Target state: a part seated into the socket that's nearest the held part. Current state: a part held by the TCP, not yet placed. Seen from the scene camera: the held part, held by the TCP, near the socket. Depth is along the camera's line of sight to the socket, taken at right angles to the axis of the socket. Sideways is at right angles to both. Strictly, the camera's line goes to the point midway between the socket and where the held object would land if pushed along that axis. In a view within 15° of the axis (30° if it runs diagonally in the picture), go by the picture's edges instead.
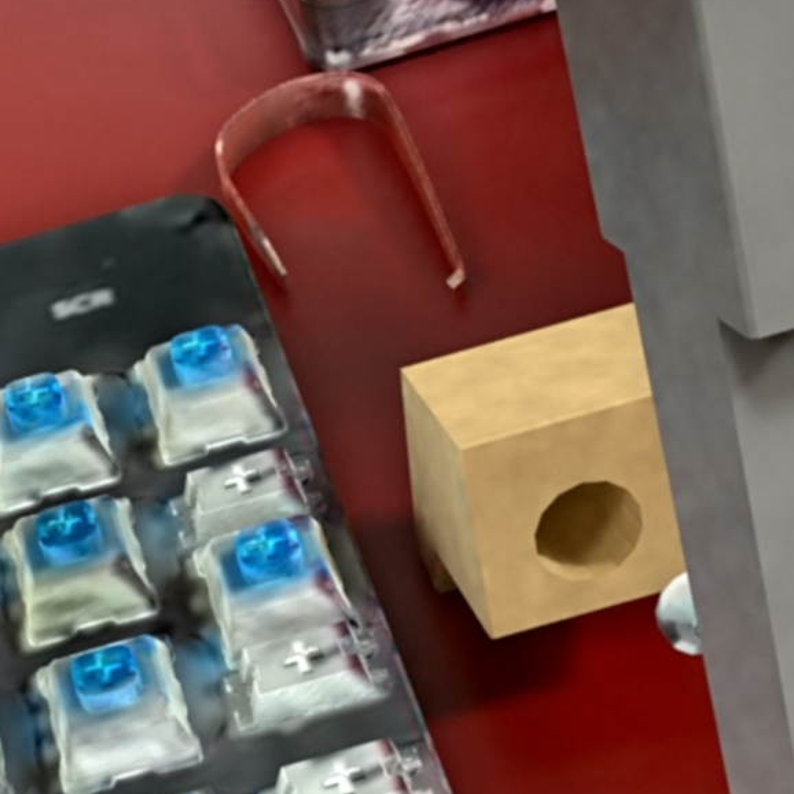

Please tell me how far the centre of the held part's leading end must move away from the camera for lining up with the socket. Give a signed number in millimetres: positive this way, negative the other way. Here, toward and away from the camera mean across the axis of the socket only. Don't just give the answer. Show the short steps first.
Leading end at (695, 605), socket at (588, 531)
Gap along the axis ≈ 31.7 mm
Pushed straight in, it lands at (567, 455)
Its miss has a component of 72.2 px closer to the camera
Scale that way ≈ 8.64 px/mm
Offset = 72.2 / 8.64 = 8.4 mm
=> 8.4
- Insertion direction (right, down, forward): [-0.13, -0.47, 0.88]
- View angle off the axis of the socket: 33 deg
